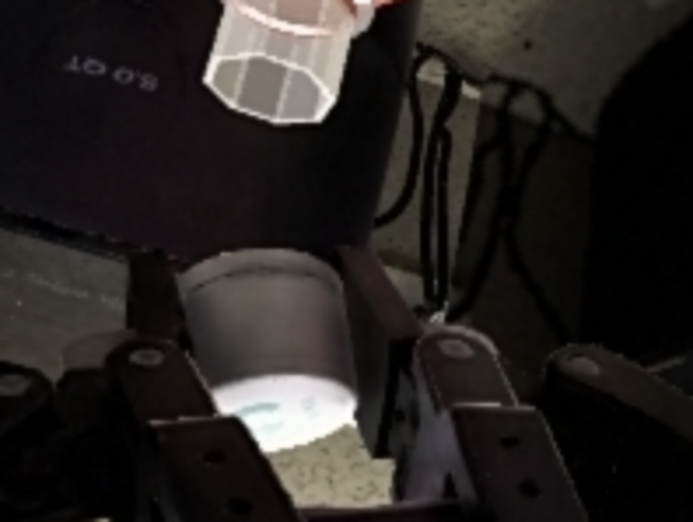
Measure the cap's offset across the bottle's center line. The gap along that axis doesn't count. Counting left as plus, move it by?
6.8 mm
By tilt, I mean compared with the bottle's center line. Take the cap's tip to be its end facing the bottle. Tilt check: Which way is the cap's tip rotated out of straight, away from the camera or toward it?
The tip is rotated 17° away from the camera.
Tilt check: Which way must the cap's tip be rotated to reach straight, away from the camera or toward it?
The tip must be rotated 17° toward the camera.
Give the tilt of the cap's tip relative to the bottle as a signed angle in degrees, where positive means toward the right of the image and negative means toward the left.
-19°
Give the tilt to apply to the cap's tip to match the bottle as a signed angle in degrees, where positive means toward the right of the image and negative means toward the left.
+19°
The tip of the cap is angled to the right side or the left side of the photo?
It is angled to the left side.
